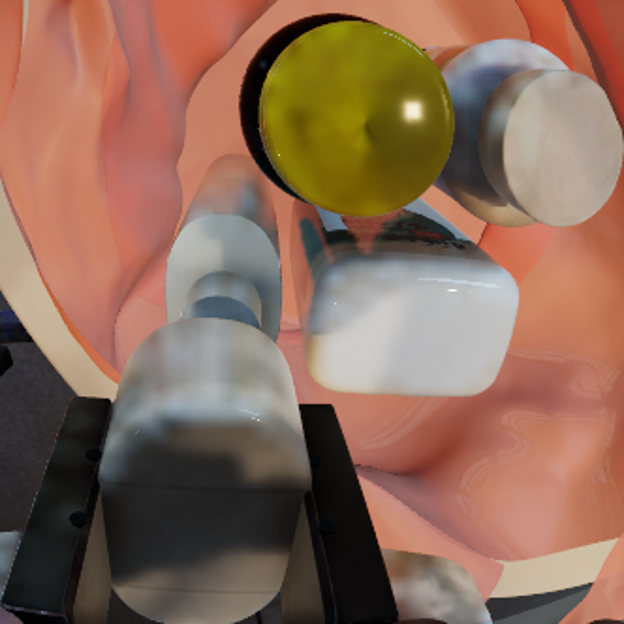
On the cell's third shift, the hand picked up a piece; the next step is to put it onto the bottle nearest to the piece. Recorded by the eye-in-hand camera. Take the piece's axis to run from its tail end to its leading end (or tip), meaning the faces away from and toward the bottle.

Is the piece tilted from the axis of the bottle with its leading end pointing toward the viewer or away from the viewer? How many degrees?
away, 2.0 degrees

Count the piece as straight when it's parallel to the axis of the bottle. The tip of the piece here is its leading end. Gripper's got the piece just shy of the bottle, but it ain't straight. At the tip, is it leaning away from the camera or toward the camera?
Away

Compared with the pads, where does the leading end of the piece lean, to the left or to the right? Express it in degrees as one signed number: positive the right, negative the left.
0.2

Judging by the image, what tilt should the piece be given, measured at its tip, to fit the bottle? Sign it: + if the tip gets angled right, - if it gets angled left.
5.0°

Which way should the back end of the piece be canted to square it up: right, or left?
It should be canted left.

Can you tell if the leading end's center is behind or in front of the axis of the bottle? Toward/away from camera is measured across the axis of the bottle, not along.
behind

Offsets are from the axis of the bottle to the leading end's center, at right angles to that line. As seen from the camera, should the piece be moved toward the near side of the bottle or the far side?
near
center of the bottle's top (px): (218, 334)
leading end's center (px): (202, 445)
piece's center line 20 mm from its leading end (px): (200, 541)
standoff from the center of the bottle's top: 34 mm
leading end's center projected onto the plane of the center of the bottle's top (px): (218, 340)
